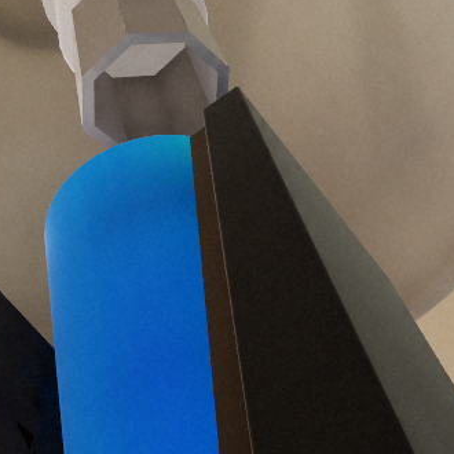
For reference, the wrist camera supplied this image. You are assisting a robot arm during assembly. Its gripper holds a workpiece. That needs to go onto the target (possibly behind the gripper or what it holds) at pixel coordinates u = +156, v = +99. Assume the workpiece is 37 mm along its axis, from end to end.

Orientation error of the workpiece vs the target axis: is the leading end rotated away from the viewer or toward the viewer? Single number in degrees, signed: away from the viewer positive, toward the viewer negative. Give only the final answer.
-5
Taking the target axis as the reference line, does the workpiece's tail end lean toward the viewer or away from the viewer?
Away
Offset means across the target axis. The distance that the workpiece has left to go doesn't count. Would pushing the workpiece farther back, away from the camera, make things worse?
Yes
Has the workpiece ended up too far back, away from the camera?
Yes
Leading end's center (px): [152, 218]
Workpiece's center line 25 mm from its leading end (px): [208, 430]
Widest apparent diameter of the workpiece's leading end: 216 px
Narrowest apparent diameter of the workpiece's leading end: 155 px
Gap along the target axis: 10.6 mm
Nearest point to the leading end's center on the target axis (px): [172, 149]
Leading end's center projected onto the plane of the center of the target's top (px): [139, 163]
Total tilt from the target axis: 5°
